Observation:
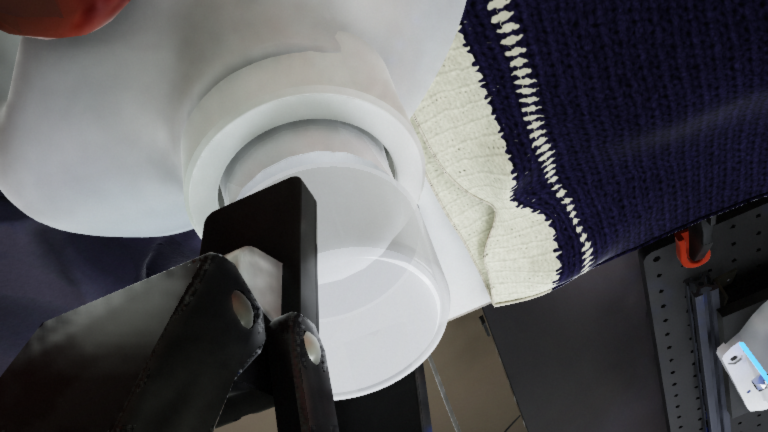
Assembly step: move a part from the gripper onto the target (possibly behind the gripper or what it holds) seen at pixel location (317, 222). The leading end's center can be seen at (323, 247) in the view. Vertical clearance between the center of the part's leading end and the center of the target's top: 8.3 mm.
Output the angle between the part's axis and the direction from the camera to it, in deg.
40
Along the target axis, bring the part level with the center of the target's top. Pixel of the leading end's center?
(317, 223)
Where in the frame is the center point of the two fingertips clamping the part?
(318, 273)
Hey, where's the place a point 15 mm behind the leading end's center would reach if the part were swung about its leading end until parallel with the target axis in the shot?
(335, 295)
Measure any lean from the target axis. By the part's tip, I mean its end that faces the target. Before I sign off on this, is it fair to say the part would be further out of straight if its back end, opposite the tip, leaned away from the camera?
No
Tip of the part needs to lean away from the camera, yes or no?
No
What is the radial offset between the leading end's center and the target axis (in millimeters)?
0.3
